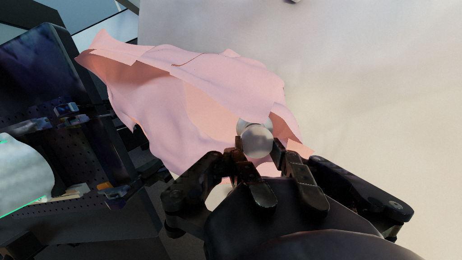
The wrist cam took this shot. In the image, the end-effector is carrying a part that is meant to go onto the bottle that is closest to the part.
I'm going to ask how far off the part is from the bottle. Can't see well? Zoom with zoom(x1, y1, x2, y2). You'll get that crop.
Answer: zoom(210, 100, 310, 200)
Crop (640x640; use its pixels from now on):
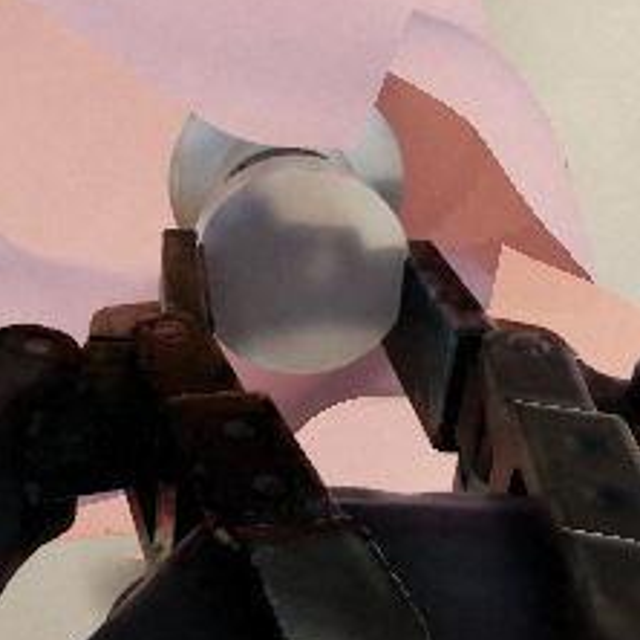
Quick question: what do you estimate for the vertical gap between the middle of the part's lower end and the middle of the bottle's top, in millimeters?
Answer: 16 mm
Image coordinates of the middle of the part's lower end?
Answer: (293, 254)
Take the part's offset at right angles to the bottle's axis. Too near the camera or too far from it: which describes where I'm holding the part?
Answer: Too far from it.
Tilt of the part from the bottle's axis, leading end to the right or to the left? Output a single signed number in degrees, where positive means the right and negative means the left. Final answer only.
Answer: -5
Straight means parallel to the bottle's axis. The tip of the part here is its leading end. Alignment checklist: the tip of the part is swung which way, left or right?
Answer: left
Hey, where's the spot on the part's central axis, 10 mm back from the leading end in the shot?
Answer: (299, 270)
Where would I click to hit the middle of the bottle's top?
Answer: (286, 218)
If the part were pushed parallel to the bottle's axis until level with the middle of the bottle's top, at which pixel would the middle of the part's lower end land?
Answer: (290, 229)
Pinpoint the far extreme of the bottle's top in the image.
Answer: (295, 287)
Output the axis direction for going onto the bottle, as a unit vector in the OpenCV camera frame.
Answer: [0.13, -0.27, 0.96]
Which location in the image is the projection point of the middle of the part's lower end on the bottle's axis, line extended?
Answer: (289, 242)
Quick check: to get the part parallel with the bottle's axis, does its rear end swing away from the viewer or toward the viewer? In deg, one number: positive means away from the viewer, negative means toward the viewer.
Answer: 2
